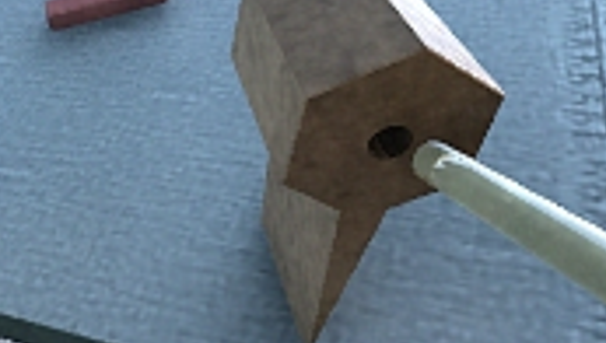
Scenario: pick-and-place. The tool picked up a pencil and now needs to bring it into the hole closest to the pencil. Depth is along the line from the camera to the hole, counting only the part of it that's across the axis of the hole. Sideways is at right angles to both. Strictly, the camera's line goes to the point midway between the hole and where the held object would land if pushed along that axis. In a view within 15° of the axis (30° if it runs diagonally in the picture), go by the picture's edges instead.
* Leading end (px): x=432, y=161

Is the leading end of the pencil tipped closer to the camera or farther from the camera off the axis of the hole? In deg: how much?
23 degrees farther

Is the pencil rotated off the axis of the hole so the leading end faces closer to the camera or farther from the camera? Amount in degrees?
23 degrees farther
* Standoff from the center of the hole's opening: 8.1 mm
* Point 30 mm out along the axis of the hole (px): x=467, y=270
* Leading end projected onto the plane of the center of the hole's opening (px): x=413, y=132
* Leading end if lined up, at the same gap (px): x=408, y=172
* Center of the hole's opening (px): x=390, y=142
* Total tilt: 27 degrees
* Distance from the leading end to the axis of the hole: 4.7 mm
